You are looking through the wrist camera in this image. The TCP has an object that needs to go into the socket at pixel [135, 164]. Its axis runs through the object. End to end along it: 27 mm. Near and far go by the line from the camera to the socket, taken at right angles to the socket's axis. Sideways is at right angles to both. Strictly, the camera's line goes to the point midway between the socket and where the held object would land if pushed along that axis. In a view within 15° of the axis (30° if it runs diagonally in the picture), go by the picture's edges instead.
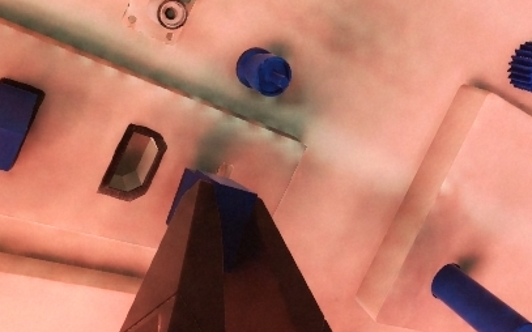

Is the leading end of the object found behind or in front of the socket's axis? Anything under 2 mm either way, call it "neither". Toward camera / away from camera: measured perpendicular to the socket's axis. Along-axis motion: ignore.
behind
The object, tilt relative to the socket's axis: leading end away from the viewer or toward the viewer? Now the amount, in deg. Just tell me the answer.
away, 7.2°
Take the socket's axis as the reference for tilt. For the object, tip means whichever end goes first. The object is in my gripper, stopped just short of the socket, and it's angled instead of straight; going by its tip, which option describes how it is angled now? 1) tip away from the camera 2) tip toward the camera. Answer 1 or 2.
1
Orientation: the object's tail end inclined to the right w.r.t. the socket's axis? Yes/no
yes
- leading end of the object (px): (188, 198)
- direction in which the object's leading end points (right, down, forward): [-0.46, -0.05, 0.88]
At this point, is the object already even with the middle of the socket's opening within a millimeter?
no
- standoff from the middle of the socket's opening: 5.3 mm
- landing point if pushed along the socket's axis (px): (183, 190)
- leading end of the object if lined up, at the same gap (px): (139, 171)
